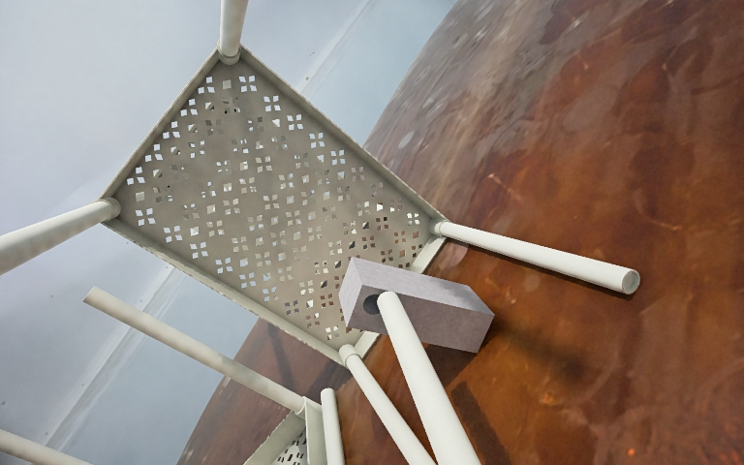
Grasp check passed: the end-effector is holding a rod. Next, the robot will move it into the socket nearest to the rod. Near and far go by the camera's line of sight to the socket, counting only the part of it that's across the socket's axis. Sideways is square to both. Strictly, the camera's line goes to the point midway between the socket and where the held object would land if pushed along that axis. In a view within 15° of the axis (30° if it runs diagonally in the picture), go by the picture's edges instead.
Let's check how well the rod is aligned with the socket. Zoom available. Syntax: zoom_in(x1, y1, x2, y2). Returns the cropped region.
zoom_in(340, 260, 440, 360)
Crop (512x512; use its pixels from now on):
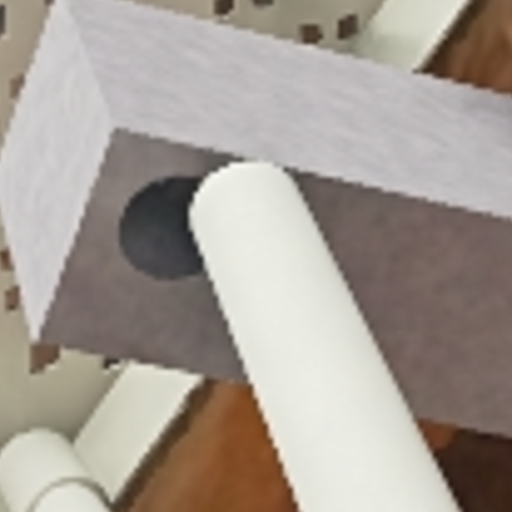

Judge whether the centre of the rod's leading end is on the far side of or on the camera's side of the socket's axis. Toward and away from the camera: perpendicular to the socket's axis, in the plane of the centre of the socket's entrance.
Camera's side

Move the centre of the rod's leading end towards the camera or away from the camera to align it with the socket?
Away
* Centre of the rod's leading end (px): x=246, y=211
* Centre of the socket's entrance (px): x=176, y=227
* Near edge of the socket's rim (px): x=155, y=180
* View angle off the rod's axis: 30 degrees
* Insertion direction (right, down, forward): [-0.19, -0.33, 0.93]
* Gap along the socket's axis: 6.7 mm
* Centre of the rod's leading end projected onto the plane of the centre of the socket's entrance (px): x=235, y=188
